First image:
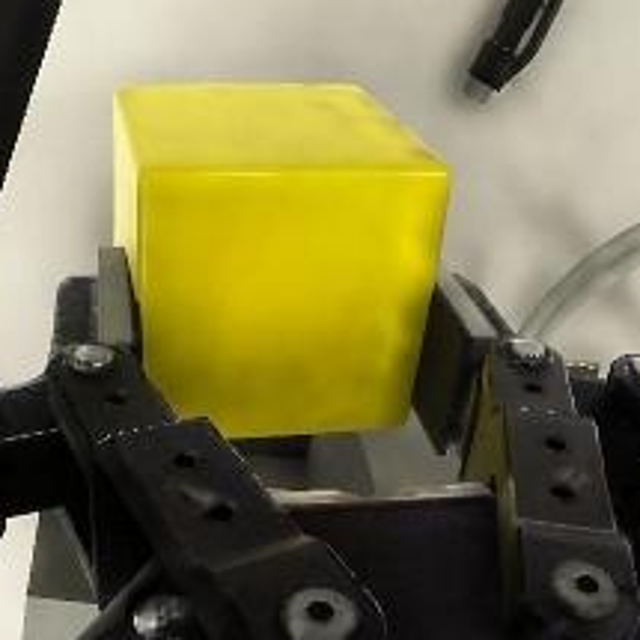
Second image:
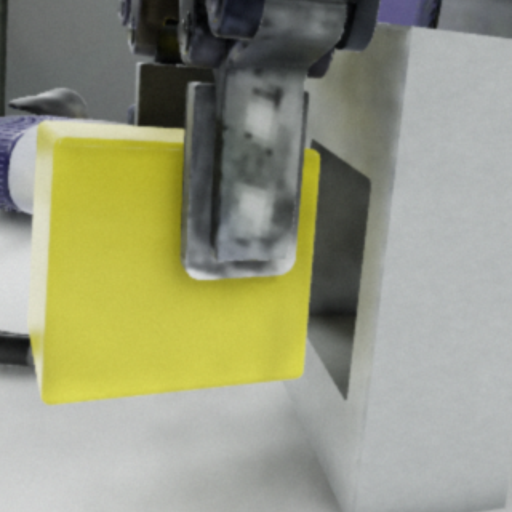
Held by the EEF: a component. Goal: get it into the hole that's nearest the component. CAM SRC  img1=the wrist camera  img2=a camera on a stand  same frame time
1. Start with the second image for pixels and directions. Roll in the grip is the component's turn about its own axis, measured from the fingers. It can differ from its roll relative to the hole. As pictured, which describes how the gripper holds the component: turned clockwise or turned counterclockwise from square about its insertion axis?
It's held turned counterclockwise from square.
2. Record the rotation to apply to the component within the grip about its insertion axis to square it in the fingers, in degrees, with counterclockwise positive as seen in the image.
-3°
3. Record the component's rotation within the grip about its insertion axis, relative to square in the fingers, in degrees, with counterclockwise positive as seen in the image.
+3°
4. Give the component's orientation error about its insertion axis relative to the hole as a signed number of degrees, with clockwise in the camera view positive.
-6°
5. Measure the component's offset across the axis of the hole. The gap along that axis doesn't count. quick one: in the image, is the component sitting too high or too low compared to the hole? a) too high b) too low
a
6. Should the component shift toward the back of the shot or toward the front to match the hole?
Toward the back
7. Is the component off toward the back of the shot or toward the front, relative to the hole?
Toward the front
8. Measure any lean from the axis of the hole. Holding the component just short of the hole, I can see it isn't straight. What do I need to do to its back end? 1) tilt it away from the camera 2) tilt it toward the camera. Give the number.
1
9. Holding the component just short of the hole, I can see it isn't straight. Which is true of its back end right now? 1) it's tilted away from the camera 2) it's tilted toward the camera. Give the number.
2
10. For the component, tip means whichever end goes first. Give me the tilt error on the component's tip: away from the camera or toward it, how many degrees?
Away from the camera, 7°
